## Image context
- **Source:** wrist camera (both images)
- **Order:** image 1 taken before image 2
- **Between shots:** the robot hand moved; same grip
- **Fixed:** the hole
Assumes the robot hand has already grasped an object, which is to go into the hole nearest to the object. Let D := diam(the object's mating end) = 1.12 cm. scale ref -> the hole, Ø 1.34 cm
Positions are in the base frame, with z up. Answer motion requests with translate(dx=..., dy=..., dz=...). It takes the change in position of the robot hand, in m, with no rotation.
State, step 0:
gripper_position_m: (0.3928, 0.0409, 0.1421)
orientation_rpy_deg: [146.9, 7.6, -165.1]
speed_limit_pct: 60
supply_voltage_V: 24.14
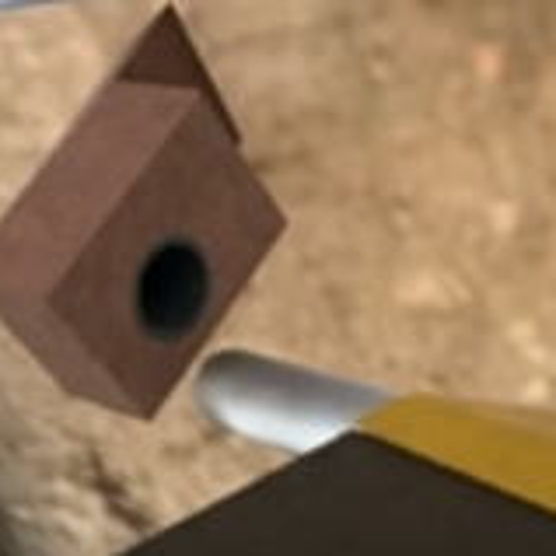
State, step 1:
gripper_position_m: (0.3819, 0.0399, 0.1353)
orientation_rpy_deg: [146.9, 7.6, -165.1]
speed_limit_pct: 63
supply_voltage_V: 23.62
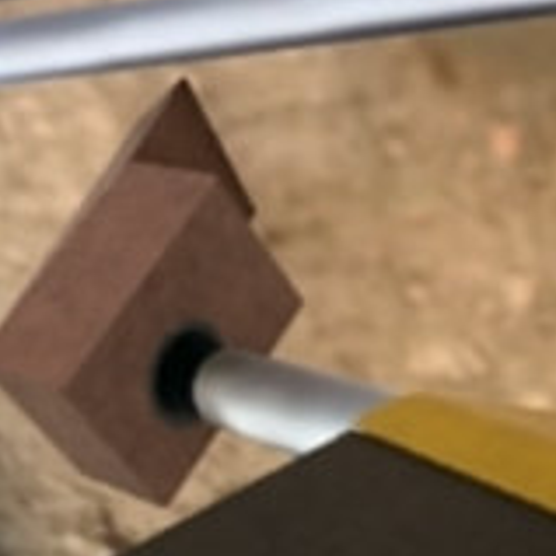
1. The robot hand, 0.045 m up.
translate(dx=0.0000, dy=0.0000, dz=0.0450)
